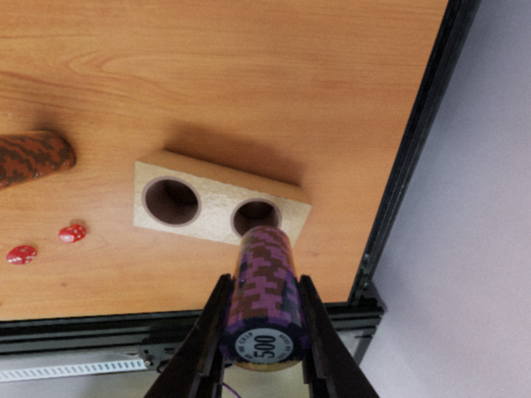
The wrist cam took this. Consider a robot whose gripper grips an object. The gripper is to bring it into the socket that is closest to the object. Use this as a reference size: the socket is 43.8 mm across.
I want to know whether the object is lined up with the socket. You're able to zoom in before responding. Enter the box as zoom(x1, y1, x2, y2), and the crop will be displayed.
zoom(160, 178, 380, 398)
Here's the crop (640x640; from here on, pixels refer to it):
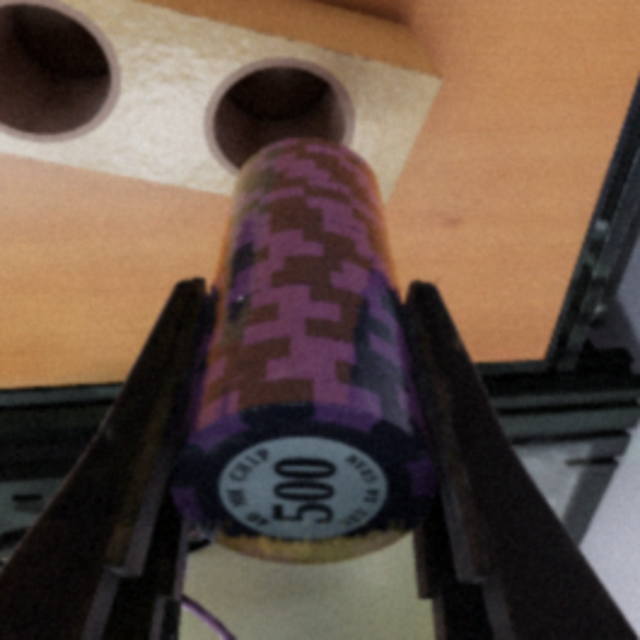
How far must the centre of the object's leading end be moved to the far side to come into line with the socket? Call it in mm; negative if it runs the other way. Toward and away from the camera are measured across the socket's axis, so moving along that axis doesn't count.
-1.5
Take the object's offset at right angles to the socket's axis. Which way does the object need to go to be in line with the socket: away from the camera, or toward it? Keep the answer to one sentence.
It needs to go toward the camera.
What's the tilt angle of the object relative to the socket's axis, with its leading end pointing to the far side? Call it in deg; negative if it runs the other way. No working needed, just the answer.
2
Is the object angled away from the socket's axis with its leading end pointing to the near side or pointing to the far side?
Far side
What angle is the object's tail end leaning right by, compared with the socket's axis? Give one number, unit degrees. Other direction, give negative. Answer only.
-5
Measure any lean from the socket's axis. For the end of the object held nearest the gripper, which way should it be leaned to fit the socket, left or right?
right
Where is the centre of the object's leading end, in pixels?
[306, 201]
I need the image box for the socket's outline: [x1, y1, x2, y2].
[213, 66, 345, 180]
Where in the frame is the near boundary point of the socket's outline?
[273, 66]
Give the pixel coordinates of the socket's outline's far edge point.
[286, 180]
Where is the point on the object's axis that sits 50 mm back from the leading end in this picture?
[304, 374]
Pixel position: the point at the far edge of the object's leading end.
[312, 258]
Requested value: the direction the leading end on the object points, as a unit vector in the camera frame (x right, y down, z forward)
[0.01, -0.39, 0.92]
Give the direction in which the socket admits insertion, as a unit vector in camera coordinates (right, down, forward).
[-0.09, -0.41, 0.91]
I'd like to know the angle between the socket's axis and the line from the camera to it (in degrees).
32°
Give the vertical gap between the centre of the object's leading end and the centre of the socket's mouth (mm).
36.9 mm
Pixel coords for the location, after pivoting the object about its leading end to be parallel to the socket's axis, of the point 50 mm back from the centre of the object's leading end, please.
[330, 378]
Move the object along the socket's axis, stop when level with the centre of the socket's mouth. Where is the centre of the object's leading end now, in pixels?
[296, 128]
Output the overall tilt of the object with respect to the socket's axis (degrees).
6°
